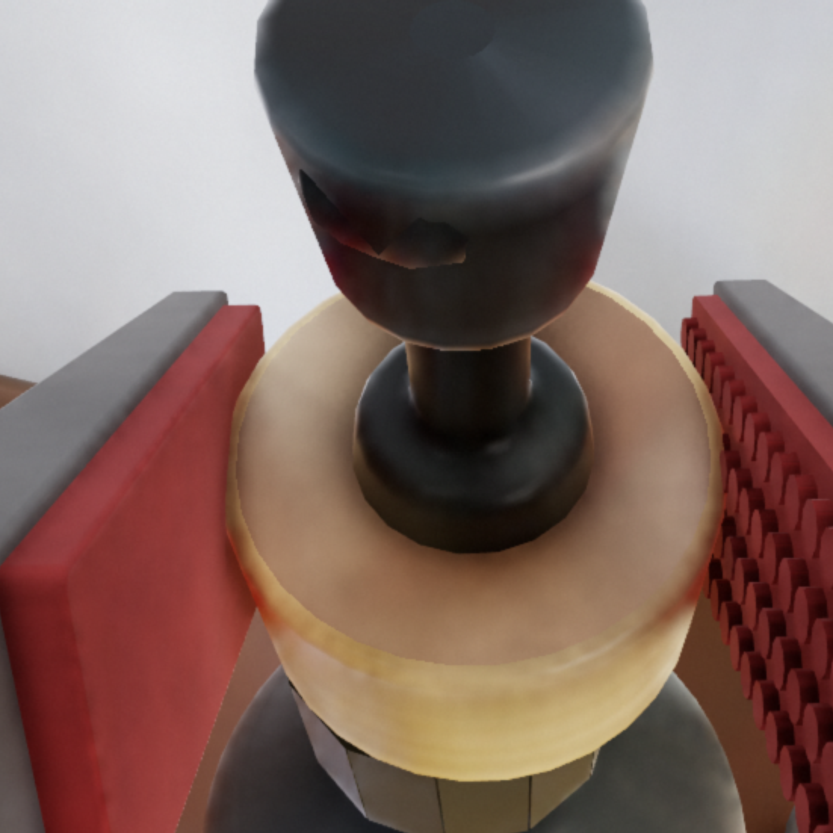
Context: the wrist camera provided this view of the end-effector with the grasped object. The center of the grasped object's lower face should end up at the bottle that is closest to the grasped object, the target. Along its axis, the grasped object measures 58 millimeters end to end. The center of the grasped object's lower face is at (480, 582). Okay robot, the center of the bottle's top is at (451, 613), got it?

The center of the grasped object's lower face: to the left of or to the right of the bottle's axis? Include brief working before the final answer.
Lower end at (480, 582), bottle at (451, 613)
Gap along the axis ≈ 4.5 mm
Pushed straight on, it lands at (481, 607)
Its miss has a component of 30.5 px to the right
Scale that way ≈ 10.91 px/mm
Offset = 30.5 / 10.91 = 2.8 mm
Final answer: right
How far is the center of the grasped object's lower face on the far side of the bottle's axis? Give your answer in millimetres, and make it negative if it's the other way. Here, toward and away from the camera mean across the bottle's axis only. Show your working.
Lower end at (480, 582), bottle at (451, 613)
Gap along the axis ≈ 4.5 mm
Pushed straight on, it lands at (481, 607)
Its miss has a component of 3.6 px further from the camera
Scale that way ≈ 9.55 px/mm
Offset = 3.6 / 9.55 = 0.4 mm
Final answer: 0.4
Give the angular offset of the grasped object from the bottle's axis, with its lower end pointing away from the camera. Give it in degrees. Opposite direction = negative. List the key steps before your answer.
If it were straight, the grasped object would be seen about 30° from end-on
It's seen about 27° from end-on
Its top leans 30 - 27 = 3° nearer to the camera, so its lower end points further from the camera
Final answer: 3
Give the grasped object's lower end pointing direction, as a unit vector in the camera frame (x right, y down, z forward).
[0.00, 0.45, 0.89]
